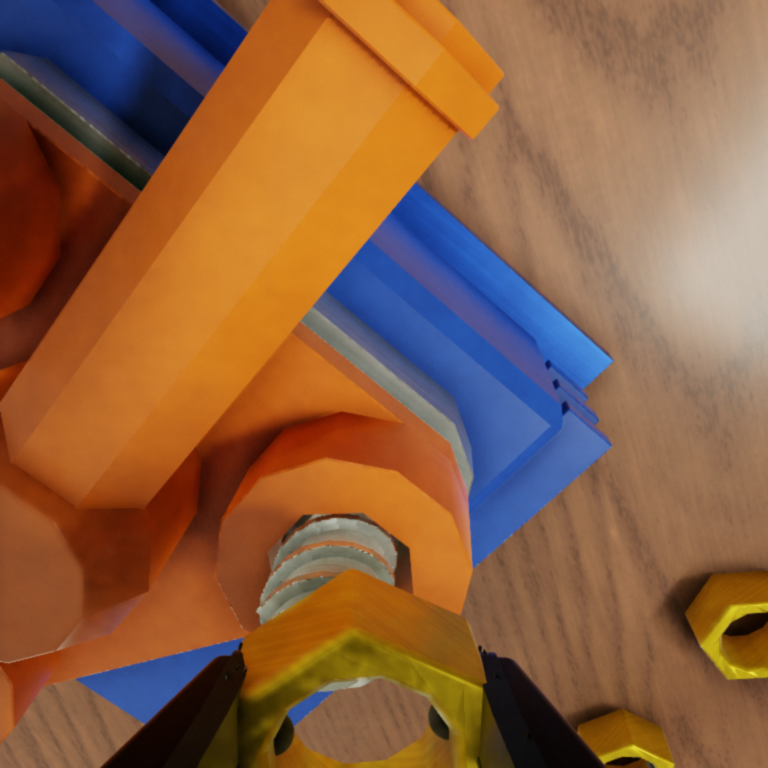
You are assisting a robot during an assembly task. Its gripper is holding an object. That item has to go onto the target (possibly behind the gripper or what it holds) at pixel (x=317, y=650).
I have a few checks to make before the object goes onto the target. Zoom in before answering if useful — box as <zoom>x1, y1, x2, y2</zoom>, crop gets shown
<zoom>180, 378, 570, 768</zoom>
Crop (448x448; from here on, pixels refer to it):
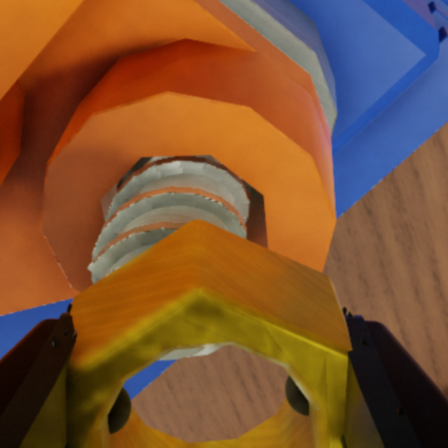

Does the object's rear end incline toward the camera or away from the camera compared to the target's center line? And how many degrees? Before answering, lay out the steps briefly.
Leading end at (206, 354)
10 mm back along its center line: (208, 411)
If it were straight, that would be at (196, 427)
The difference has a component of 15.9 px toward the camera
At about 7.03 px/mm, that's 15.9 / 7.03 = 2.3 mm
Its rear end leans asin(2.3 / 10) = 13° that way, so its leading end points away from the camera
Answer: toward, 13°

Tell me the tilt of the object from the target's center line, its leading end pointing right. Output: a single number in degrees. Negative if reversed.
-5

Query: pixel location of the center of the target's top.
(157, 313)

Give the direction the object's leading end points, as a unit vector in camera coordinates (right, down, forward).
[-0.05, -0.17, 0.98]

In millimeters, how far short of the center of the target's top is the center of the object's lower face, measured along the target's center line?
5.8 mm

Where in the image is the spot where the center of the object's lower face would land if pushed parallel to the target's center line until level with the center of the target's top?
(212, 317)
